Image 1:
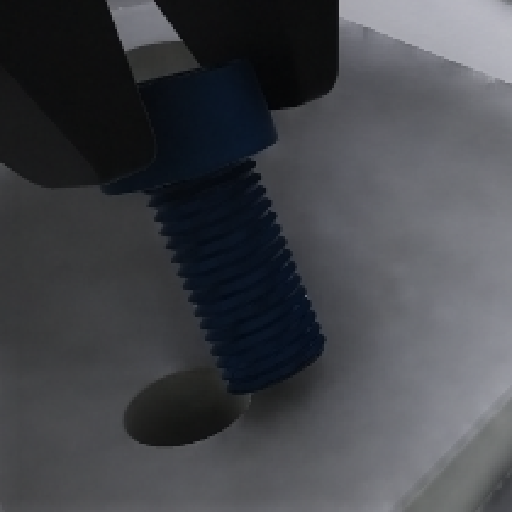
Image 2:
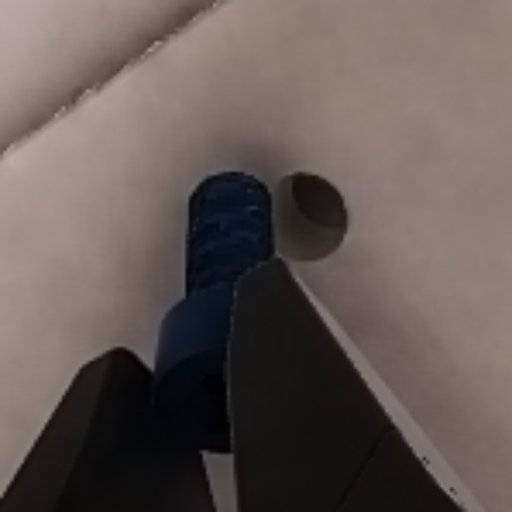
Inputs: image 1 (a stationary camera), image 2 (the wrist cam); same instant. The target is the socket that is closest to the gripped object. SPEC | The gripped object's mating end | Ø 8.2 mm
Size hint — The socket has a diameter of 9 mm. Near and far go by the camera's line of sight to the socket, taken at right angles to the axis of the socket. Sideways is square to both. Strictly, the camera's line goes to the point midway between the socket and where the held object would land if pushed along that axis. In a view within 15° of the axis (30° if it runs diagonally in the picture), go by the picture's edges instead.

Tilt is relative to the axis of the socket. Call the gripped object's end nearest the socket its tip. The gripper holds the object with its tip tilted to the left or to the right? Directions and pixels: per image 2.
The tip is tilted to the left.
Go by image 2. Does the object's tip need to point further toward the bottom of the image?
Yes
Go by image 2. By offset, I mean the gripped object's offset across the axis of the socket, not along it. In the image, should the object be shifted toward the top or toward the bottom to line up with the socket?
Toward the bottom
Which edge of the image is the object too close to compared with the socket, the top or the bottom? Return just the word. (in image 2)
top
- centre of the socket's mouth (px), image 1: (189, 403)
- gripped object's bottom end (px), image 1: (279, 367)
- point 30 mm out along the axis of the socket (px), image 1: (175, 109)
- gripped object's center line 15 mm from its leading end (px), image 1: (218, 219)
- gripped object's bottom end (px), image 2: (230, 203)
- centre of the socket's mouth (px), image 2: (302, 217)
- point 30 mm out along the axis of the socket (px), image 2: (214, 304)
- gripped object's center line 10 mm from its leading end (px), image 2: (230, 267)
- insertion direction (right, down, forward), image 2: [0.29, -0.13, 0.95]
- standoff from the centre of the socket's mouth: 3.5 mm
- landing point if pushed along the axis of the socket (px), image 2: (239, 196)
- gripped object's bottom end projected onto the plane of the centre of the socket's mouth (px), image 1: (278, 395)
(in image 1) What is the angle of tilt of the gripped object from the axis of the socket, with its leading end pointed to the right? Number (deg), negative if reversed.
16.7
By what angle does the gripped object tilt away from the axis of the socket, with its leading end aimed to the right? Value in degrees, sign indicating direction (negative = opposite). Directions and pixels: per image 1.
16.7
